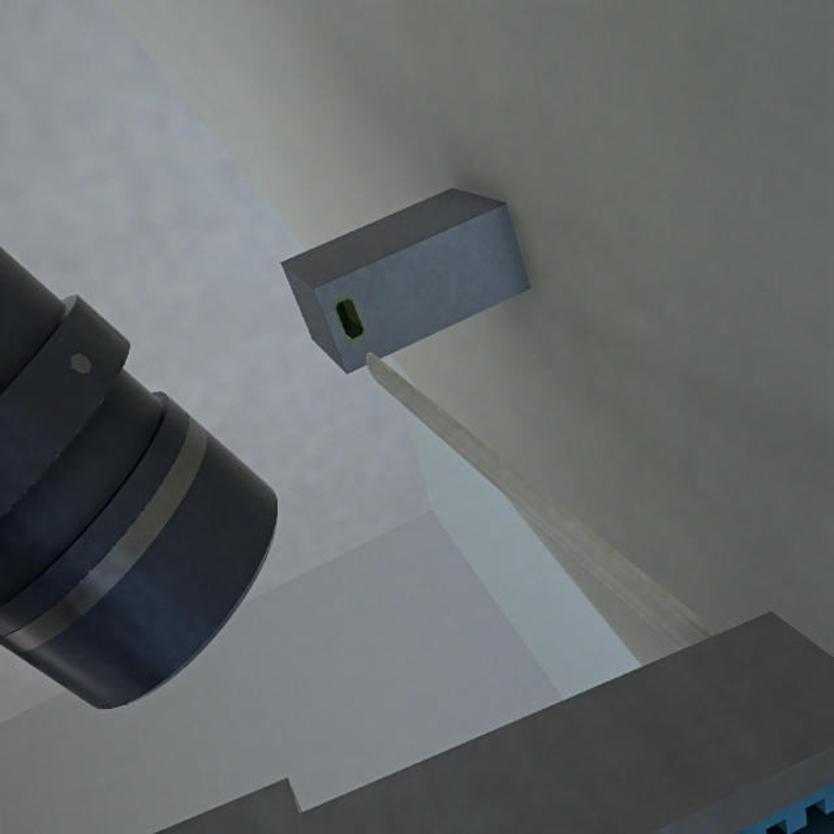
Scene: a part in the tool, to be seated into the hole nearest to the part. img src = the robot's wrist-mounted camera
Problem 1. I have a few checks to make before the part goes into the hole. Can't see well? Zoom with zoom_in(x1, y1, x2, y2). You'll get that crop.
zoom_in(280, 290, 420, 430)
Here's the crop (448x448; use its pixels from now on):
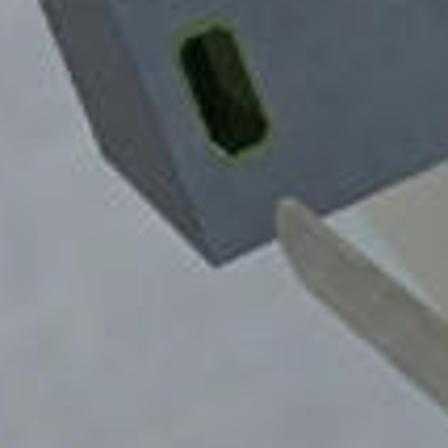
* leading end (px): [288, 234]
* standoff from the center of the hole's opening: 24.5 mm
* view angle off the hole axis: 21°
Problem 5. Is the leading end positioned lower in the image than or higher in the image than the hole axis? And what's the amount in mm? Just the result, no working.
4.2 mm lower
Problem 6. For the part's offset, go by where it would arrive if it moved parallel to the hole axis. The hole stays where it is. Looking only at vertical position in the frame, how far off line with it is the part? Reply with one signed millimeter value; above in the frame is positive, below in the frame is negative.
-4.2 mm
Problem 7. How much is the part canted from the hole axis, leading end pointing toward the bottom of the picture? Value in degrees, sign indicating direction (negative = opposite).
0
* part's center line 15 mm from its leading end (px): [360, 295]
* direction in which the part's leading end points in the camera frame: [-0.36, -0.32, 0.88]
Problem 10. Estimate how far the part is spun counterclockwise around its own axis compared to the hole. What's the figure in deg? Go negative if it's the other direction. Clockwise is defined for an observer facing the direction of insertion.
-4
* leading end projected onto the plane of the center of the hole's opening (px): [192, 148]
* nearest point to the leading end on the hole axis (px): [322, 172]
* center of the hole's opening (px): [223, 92]
